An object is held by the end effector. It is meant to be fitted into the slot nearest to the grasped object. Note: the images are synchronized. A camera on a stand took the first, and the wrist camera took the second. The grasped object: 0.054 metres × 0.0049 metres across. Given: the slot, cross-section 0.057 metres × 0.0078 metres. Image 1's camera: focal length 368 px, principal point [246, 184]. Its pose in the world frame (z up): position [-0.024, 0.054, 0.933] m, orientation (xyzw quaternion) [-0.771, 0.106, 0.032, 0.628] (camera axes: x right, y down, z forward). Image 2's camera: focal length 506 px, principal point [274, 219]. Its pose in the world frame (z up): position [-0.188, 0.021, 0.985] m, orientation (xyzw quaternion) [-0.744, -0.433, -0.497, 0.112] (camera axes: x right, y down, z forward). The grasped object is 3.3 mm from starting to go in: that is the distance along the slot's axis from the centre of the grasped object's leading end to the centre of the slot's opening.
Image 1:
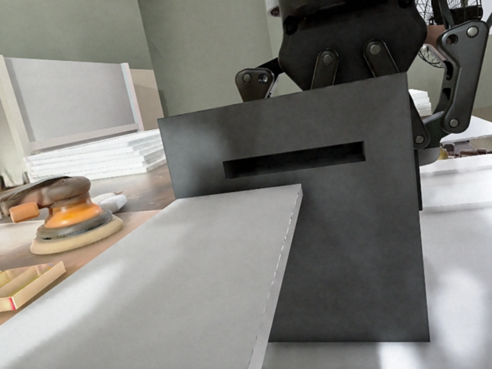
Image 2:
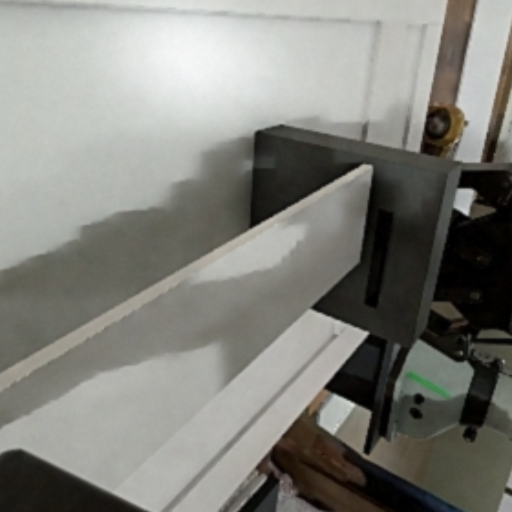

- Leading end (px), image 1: [237, 197]
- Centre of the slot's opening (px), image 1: [290, 161]
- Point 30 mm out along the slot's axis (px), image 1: [279, 178]
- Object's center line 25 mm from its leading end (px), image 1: [220, 216]
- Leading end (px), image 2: [361, 214]
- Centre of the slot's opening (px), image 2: [377, 260]
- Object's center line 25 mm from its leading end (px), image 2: [340, 230]
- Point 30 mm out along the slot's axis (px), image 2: [354, 282]
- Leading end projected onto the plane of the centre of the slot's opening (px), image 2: [364, 213]
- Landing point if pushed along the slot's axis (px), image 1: [239, 195]
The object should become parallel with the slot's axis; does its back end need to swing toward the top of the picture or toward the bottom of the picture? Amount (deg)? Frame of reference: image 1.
1° down
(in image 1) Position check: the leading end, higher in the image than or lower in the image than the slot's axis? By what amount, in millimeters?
16 mm lower
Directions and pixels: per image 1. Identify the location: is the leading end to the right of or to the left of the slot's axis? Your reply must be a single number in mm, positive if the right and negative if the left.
-21
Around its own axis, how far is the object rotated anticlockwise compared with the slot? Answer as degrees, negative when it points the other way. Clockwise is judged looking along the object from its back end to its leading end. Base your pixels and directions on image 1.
0
